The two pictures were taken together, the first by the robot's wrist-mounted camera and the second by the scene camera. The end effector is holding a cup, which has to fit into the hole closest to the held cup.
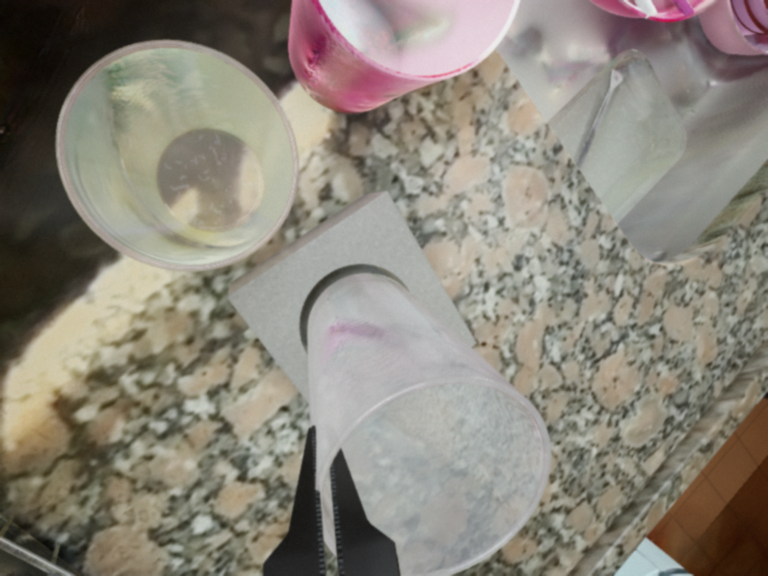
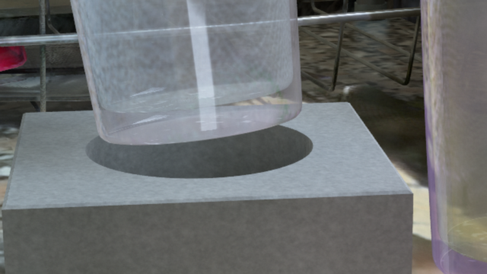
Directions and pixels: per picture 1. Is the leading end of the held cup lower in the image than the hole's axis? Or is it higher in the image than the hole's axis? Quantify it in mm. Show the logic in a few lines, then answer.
Leading end at [363, 324], hole at [360, 323]
Gap along the axis ≈ 5.3 mm
Pushed straight in, it lands at [360, 322]
Its miss has a component of 1.6 px up in the image
Scale that way ≈ 1.91 px/mm
Offset = 1.6 / 1.91 = 0.8 mm
So: 0.8 mm higher
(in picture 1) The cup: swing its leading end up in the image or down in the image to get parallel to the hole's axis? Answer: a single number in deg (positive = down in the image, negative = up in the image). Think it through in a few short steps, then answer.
Leading end at [363, 324]
50 mm back along its center line: [386, 373]
If it were straight, that would be at [393, 354]
The difference has a component of 18.8 px down in the image
At about 2.43 px/mm, that's 18.8 / 2.43 = 7.7 mm
Its tail end leans asin(7.7 / 50) = 9° that way, so its leading end points up in the image
So: 9
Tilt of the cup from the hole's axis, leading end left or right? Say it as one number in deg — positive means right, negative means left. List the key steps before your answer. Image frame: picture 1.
Leading end at [363, 324]
50 mm back along its center line: [386, 373]
If it were straight, that would be at [393, 354]
The difference has a component of 6.5 px left
At about 2.43 px/mm, that's 6.5 / 2.43 = 2.7 mm
Its tail end leans asin(2.7 / 50) = 3° that way, so its leading end points right
So: 3
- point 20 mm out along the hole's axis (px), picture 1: [370, 333]
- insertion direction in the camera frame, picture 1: [-0.28, -0.16, 0.95]
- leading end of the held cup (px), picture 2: [201, 127]
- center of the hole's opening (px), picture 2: [199, 145]
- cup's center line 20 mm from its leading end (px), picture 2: [191, 53]
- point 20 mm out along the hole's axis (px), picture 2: [198, 73]
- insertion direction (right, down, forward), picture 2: [0.01, 0.97, 0.26]
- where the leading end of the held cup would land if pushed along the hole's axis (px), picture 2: [201, 146]
